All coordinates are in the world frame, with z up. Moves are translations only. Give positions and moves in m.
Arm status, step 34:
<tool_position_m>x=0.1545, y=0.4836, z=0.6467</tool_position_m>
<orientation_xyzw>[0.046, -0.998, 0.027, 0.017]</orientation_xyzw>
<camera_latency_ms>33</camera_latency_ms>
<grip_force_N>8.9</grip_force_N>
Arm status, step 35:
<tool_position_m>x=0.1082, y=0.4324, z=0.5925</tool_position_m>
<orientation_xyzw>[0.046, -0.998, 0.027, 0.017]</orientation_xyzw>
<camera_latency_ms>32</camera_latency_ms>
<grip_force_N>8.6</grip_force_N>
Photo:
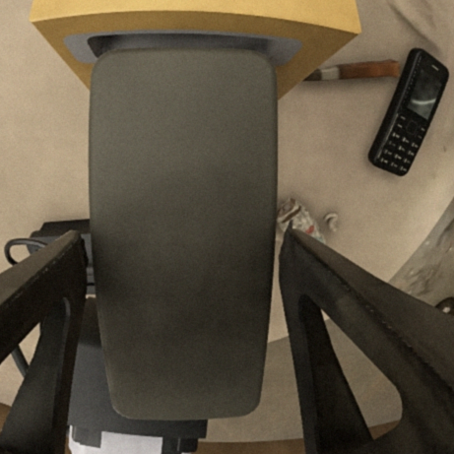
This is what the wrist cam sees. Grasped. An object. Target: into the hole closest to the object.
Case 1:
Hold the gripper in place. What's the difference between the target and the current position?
x=0.0000, y=0.0000, z=0.0000

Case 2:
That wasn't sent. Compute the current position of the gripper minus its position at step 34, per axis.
x=-0.0463, y=-0.0512, z=-0.0542
